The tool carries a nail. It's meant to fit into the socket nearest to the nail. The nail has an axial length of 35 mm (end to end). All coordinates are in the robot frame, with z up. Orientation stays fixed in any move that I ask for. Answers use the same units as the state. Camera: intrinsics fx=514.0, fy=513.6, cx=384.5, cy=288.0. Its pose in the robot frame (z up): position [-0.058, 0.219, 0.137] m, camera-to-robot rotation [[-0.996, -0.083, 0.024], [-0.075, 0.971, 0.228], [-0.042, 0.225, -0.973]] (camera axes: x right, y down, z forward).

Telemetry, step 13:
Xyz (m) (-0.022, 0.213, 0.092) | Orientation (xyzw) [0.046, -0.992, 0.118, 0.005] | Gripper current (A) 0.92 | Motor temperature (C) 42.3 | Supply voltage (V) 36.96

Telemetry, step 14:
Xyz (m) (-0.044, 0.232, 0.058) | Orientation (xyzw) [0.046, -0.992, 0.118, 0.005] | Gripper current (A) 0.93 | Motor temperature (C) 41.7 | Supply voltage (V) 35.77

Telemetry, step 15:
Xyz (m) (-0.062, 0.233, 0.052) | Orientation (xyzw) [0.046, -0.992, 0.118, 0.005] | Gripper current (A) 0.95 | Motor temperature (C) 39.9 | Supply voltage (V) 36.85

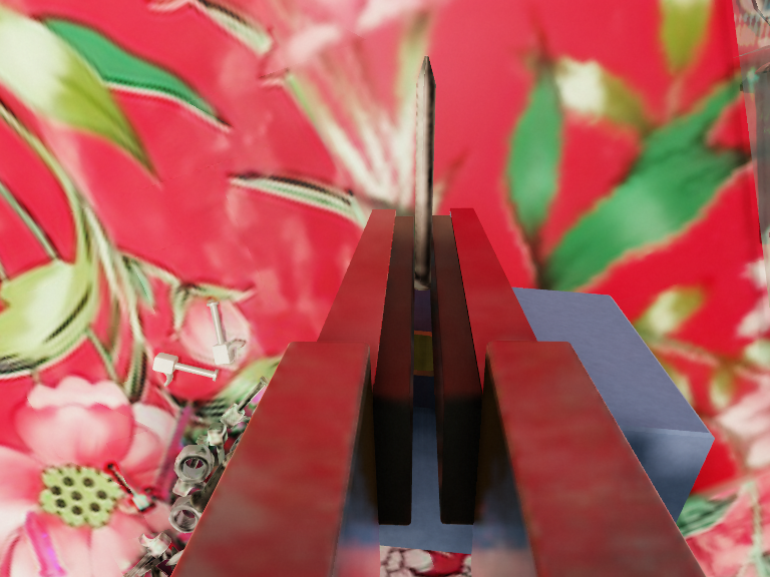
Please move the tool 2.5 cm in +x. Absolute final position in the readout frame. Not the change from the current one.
(-0.037, 0.233, 0.052)
